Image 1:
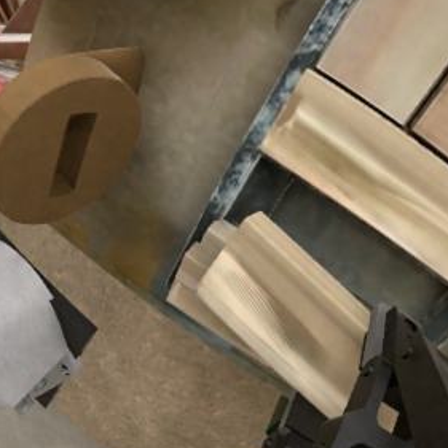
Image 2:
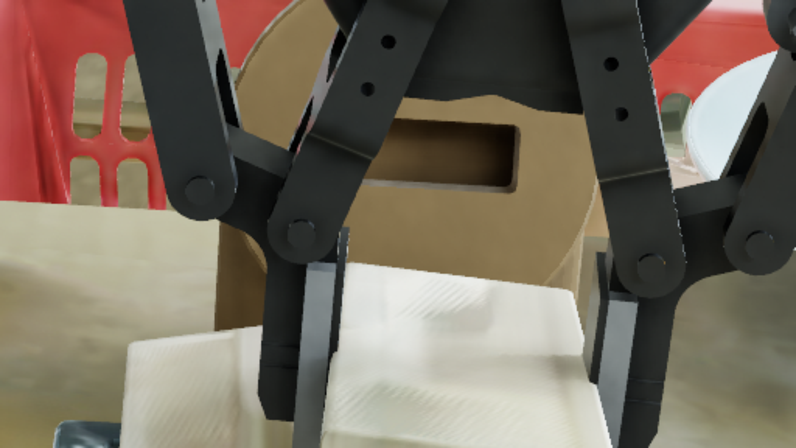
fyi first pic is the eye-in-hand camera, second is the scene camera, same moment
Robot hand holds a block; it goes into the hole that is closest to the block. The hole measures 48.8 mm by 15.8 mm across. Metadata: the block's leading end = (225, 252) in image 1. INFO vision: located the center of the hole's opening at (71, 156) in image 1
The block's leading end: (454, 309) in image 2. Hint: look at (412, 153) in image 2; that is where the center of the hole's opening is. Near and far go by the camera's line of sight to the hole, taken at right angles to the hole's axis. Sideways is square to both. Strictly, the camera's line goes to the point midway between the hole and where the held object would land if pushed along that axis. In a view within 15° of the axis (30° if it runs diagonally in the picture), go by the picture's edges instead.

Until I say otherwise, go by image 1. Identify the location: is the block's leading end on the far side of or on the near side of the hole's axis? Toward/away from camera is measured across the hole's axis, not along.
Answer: far side
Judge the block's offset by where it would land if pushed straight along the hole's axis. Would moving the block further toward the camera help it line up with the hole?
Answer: Yes
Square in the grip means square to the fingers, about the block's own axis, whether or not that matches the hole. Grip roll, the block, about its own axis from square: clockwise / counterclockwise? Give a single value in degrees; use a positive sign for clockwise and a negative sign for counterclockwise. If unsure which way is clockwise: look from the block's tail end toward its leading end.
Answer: +2
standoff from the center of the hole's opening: 84.4 mm
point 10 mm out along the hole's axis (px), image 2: (414, 157)
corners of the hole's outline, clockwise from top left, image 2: (307, 112), (521, 125), (516, 194), (303, 182)
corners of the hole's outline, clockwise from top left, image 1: (69, 114), (98, 111), (73, 192), (48, 198)
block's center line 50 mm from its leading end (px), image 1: (310, 333)
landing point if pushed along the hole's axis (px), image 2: (433, 258)
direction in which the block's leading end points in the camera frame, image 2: [0.01, -0.17, 0.99]
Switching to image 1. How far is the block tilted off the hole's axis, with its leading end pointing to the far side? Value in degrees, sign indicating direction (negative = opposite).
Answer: -4
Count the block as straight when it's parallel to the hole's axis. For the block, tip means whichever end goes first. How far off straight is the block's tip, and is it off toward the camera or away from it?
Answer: 4°, toward the camera
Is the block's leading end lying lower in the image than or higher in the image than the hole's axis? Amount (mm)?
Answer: higher, 20.6 mm
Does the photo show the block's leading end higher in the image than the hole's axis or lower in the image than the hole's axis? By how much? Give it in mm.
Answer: higher, 20.6 mm
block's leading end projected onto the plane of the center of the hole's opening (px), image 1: (112, 140)
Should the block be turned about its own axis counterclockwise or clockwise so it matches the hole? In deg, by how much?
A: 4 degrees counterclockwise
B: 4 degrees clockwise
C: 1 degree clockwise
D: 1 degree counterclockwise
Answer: A
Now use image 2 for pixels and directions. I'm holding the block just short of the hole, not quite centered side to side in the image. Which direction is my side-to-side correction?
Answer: Leftward.
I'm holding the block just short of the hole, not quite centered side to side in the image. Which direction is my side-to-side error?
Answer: Rightward.
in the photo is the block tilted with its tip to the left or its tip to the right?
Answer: right
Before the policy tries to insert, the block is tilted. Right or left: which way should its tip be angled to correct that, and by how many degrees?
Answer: Left, 3 degrees
